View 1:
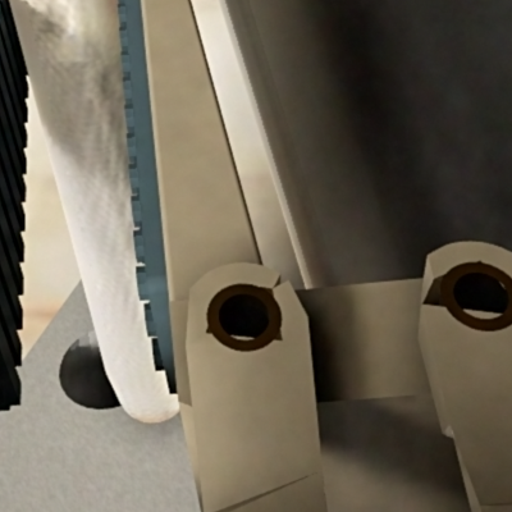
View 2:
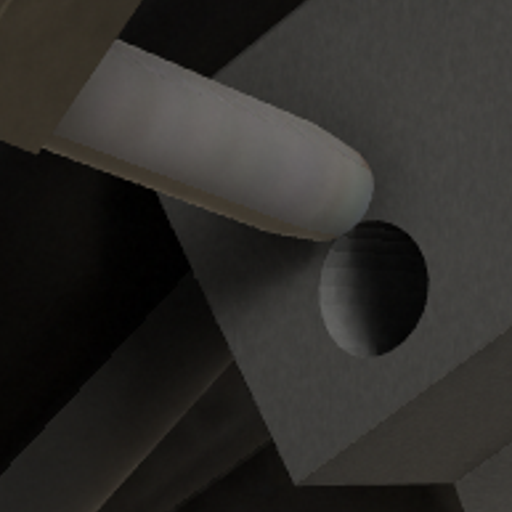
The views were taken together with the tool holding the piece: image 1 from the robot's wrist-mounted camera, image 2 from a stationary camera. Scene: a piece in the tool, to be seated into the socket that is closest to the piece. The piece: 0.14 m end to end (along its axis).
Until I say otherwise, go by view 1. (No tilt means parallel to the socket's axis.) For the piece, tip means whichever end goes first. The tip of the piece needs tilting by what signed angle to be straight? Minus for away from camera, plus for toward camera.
+9°
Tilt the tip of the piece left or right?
Left
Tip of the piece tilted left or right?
Right
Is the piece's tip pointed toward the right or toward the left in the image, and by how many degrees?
Toward the right, 2°
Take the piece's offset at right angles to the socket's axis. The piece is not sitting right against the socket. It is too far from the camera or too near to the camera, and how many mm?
Too near to the camera, by 10 mm.
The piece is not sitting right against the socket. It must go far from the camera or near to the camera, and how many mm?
Far from the camera, by 10 mm.
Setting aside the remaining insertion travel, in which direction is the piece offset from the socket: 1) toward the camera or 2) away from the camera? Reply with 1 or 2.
1
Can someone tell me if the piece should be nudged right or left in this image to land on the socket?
It should be nudged left.
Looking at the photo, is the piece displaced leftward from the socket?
No
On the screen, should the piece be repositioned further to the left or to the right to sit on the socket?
It should be repositioned further to the left.
